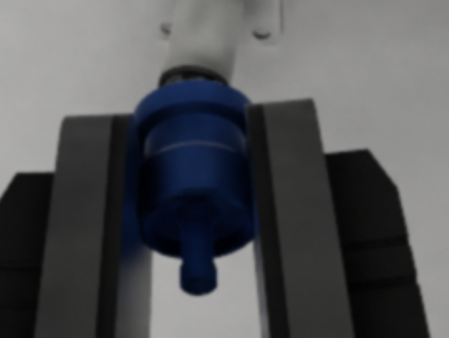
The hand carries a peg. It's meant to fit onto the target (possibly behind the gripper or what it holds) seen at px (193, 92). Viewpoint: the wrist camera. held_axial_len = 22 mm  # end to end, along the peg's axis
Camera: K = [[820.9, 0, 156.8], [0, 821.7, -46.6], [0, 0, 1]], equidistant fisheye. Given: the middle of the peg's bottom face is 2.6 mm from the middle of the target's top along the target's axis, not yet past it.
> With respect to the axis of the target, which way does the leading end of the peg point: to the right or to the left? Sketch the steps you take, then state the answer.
Leading end at [194, 120]
20 mm back along its center line: [197, 270]
If it were straight, that would be at [164, 277]
The difference has a component of 31.2 px to the right
At about 10.11 px/mm, that's 31.2 / 10.11 = 3.1 mm
Its back end leans asin(3.1 / 20) = 9° that way, so its leading end points to the left
Final answer: left
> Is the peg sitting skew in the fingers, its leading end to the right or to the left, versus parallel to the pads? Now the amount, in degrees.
0 degrees
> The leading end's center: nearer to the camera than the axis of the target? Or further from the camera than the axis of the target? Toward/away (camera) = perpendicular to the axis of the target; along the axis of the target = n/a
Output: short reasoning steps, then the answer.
Leading end at [194, 120], target at [193, 92]
Gap along the axis ≈ 2.6 mm
Pushed straight on, it lands at [198, 102]
Its miss has a component of 8.2 px further from the camera
Scale that way ≈ 5.22 px/mm
Offset = 8.2 / 5.22 = 1.6 mm
Final answer: further
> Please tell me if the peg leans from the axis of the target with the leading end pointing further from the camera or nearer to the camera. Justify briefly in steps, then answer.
If it were straight, the peg would be seen about 54° from end-on
It's seen about 48° from end-on
Its back end leans 54 - 48 = 6° nearer to the camera, so its leading end points further from the camera
Final answer: further
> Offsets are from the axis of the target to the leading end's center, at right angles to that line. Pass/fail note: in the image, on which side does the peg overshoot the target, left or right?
Right
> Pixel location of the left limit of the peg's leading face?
[131, 115]
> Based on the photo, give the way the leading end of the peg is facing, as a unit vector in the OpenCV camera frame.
[0.01, -0.60, 0.80]
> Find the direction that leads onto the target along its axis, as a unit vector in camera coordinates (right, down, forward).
[0.18, -0.67, 0.72]
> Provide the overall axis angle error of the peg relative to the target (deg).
11
